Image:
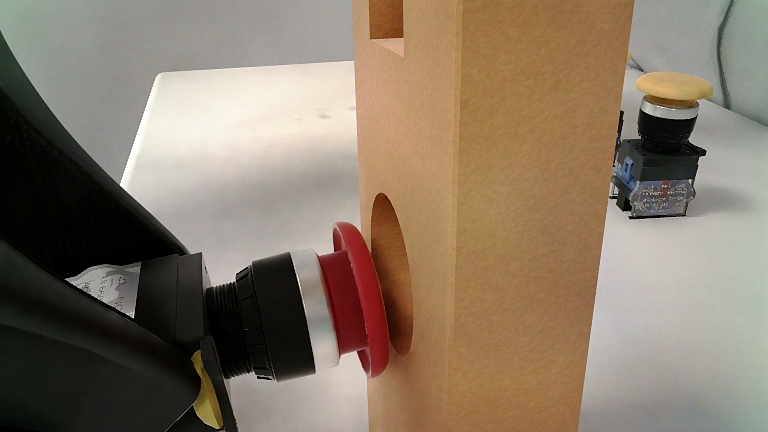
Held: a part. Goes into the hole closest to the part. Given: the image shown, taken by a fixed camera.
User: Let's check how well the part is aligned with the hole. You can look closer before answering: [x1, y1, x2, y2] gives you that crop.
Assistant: [120, 42, 510, 432]
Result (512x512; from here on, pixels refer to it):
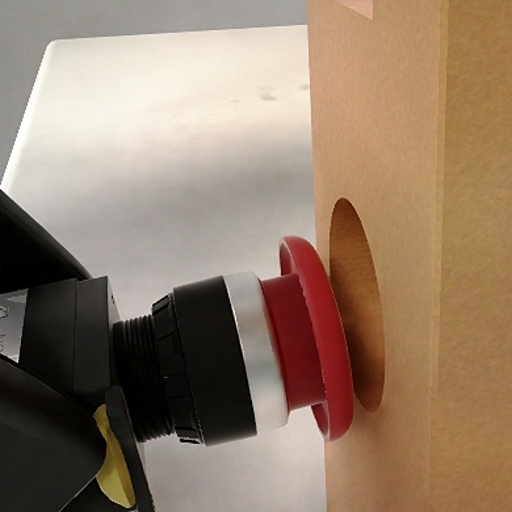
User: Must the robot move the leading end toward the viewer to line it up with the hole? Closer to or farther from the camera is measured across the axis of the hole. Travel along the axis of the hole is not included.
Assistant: yes
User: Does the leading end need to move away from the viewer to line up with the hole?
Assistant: no
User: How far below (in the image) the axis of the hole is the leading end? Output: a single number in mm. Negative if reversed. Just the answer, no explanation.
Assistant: 4.2
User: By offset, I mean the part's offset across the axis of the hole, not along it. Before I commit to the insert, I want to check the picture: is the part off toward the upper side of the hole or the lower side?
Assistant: It's off toward the lower side in the picture.
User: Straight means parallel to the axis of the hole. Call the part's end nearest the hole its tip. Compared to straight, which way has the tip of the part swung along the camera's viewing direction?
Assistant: Toward the camera
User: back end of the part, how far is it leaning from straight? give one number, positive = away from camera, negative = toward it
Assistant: +2.3°
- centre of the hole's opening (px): (353, 304)
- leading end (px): (333, 330)
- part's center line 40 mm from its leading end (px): (113, 383)
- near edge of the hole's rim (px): (380, 298)
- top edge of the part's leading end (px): (312, 239)
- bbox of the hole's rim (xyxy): [329, 198, 385, 412]
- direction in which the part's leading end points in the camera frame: [0.96, -0.21, 0.19]
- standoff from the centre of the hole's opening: 3.9 mm
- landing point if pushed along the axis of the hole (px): (353, 327)
